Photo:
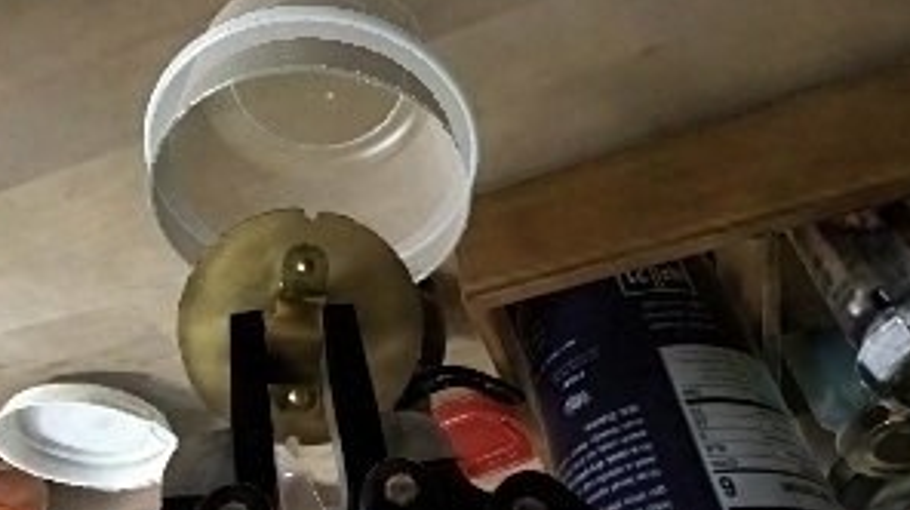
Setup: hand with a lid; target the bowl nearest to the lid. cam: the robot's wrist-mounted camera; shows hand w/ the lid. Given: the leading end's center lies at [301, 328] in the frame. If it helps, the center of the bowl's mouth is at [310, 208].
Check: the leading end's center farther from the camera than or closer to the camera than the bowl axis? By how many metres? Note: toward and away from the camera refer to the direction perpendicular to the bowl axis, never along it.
farther, 0.0105 m

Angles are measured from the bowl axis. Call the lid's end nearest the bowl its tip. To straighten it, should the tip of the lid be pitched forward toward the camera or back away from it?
The tip should be pitched forward toward the camera.

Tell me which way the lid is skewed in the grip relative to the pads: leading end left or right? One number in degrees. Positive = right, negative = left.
6.4

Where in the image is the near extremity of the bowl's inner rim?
[318, 71]

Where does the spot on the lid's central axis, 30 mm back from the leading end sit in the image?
[295, 366]

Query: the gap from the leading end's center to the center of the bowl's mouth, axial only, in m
0.0324 m

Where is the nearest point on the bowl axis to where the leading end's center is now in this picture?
[304, 300]

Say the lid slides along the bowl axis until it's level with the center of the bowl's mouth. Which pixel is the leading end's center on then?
[306, 236]

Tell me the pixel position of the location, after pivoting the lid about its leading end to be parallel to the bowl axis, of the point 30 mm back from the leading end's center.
[294, 439]

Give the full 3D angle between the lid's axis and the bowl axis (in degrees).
36.9°
